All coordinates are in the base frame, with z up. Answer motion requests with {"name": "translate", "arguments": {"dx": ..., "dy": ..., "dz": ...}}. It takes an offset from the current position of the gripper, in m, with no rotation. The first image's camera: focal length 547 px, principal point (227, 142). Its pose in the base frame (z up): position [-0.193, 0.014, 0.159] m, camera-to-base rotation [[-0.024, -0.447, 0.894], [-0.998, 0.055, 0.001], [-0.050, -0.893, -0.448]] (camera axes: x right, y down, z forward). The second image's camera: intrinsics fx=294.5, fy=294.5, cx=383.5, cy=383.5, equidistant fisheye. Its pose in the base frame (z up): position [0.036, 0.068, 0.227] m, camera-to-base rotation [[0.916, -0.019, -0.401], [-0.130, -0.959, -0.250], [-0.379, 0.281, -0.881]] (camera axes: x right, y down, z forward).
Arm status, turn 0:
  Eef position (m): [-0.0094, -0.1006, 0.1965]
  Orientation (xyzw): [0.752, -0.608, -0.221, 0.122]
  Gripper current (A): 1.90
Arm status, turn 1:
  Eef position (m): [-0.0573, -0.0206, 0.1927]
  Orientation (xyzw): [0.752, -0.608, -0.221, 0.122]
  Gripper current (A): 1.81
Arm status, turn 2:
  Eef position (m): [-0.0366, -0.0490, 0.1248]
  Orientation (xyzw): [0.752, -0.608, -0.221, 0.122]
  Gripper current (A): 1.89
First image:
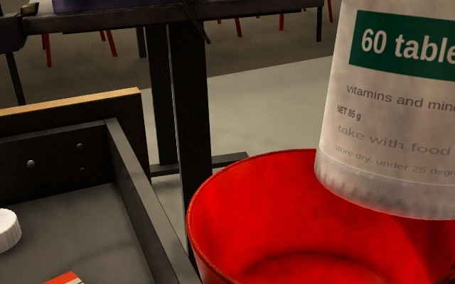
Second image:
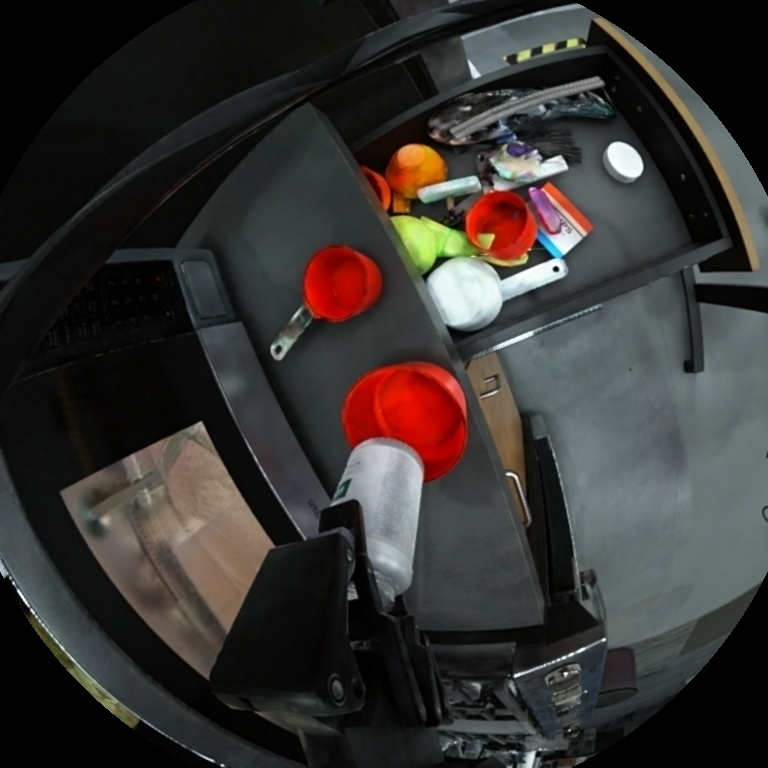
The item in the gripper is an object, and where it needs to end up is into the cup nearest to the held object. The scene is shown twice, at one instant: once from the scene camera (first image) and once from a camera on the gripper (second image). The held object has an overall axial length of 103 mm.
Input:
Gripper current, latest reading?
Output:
1.89 A

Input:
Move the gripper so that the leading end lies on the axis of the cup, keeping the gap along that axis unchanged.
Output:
{"name": "translate", "arguments": {"dx": 0.0081, "dy": 0.0220, "dz": 0.0000}}

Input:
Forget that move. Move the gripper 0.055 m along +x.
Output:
{"name": "translate", "arguments": {"dx": 0.0550, "dy": 0.0000, "dz": 0.0000}}
